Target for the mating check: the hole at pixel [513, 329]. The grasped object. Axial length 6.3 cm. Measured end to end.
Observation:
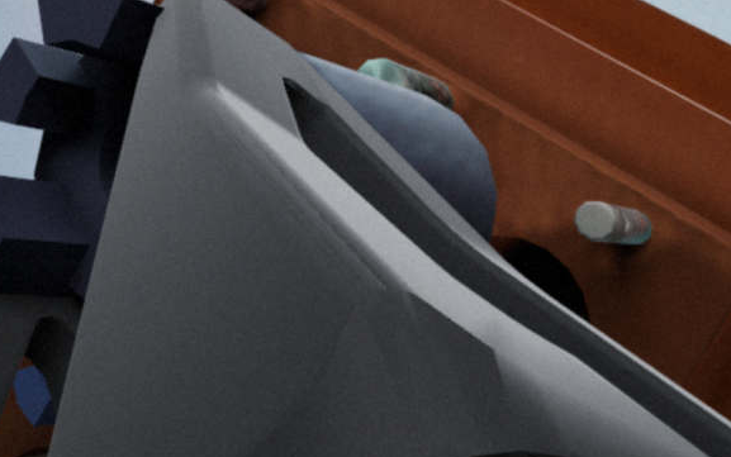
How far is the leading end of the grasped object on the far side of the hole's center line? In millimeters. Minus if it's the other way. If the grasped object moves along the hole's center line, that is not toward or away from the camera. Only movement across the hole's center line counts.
-2.9
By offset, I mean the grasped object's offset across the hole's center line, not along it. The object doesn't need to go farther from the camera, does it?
Yes, it does.
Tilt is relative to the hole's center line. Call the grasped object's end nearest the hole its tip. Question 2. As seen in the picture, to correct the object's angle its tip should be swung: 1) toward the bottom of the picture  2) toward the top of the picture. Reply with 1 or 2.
2
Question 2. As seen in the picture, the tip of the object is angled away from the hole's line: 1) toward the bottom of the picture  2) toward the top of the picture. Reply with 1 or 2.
1
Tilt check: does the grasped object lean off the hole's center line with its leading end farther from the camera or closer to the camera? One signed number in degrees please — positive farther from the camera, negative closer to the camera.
-5
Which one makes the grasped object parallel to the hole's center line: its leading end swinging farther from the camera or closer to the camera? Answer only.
Farther
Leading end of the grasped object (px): [394, 207]
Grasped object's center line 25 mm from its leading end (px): [288, 190]
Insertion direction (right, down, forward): [0.48, 0.15, 0.87]
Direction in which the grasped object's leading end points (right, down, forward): [0.55, 0.17, 0.82]
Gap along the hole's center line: 56.9 mm
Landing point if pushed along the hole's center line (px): [526, 224]
